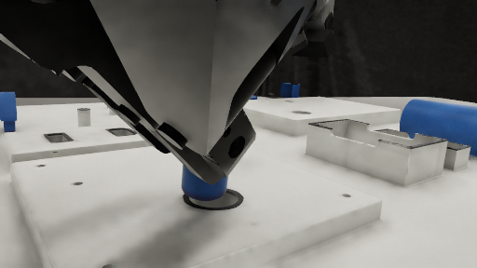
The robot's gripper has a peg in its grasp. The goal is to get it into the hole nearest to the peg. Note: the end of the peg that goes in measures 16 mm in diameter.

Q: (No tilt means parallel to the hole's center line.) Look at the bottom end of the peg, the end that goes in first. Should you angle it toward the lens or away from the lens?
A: toward
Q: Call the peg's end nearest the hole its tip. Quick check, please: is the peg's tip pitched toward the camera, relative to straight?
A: No
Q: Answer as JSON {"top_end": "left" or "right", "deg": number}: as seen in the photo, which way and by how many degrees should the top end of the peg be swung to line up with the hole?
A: {"top_end": "left", "deg": 4}
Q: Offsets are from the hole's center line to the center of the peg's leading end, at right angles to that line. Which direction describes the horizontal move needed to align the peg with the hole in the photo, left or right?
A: Right
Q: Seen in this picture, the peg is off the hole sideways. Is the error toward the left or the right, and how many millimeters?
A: Toward the left, 3.6 mm
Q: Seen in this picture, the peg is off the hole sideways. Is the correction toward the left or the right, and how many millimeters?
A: Toward the right, 3.6 mm
